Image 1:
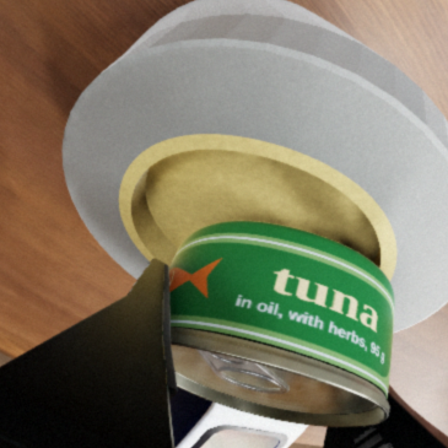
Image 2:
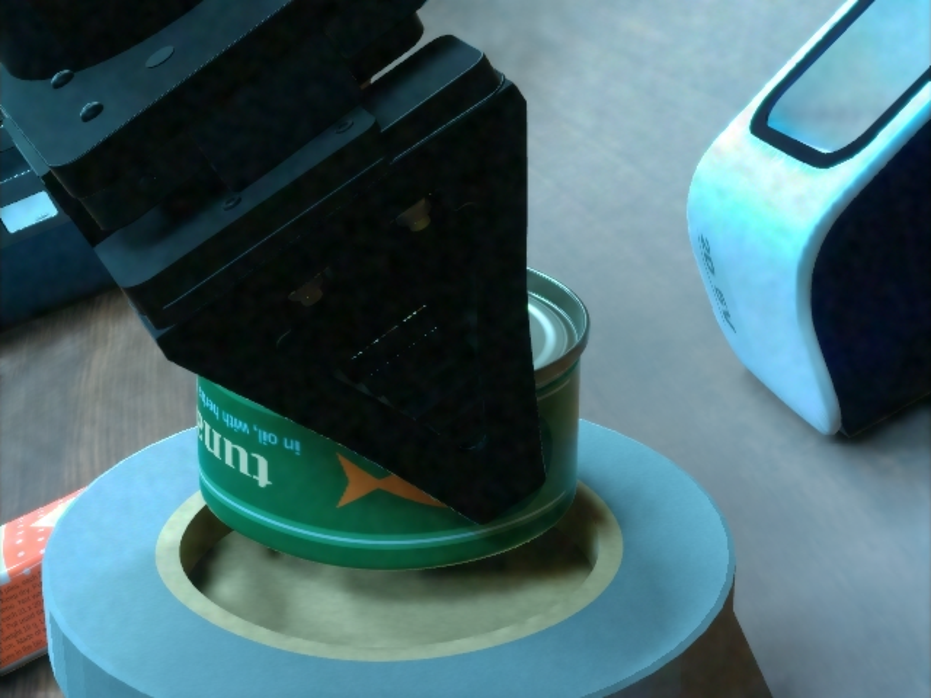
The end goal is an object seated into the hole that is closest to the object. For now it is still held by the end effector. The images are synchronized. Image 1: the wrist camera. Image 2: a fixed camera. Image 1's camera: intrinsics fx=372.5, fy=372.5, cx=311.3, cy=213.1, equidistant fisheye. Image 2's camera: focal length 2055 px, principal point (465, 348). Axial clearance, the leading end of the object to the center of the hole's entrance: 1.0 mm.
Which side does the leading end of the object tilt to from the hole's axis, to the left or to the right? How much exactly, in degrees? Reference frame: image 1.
right, 1°
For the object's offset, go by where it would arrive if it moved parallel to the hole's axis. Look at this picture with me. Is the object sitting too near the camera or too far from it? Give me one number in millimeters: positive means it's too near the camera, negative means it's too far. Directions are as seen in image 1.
-13 mm
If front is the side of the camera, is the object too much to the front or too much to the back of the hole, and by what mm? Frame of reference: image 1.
Too much to the back, 13 mm.
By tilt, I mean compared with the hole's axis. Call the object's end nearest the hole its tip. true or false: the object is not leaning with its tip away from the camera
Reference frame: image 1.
true
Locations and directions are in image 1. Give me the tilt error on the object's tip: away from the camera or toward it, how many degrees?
Toward the camera, 2°
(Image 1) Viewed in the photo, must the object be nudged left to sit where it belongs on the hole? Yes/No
Yes
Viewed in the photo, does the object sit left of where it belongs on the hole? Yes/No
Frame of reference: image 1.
No
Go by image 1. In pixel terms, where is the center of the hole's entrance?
(248, 253)
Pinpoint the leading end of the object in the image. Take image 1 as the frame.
(282, 289)
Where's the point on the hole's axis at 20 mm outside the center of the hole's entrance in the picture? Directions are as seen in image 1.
(228, 312)
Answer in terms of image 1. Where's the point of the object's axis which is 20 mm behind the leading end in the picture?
(267, 345)
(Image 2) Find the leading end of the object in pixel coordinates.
(388, 485)
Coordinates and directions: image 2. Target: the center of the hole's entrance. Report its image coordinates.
(390, 537)
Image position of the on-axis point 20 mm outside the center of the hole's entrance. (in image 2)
(388, 441)
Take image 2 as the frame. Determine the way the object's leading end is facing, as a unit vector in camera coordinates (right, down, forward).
[-0.02, 0.92, 0.39]
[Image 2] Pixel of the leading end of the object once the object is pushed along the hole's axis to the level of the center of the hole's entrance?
(389, 489)
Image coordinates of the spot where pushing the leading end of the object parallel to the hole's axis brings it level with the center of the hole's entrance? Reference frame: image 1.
(283, 286)
